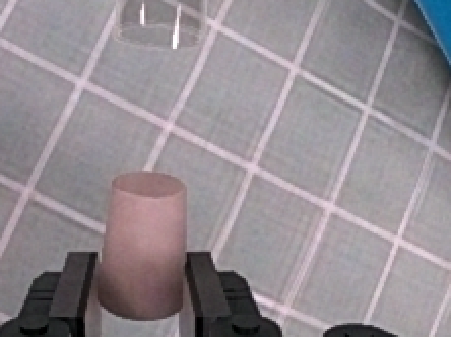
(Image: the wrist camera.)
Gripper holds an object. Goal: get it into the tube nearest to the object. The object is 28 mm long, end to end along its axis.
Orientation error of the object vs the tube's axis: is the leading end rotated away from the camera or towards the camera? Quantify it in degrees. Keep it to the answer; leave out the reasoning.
Towards, 23 degrees
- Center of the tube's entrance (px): (159, 39)
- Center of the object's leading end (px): (149, 183)
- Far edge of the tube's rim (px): (158, 49)
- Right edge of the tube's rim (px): (200, 42)
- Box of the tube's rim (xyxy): [118, 28, 200, 49]
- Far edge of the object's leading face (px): (150, 170)
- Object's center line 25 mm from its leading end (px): (141, 288)
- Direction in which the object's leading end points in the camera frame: [0.08, -0.97, -0.24]
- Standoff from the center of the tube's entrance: 29.2 mm
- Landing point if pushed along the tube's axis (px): (158, 44)
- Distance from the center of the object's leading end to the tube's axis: 4.2 mm
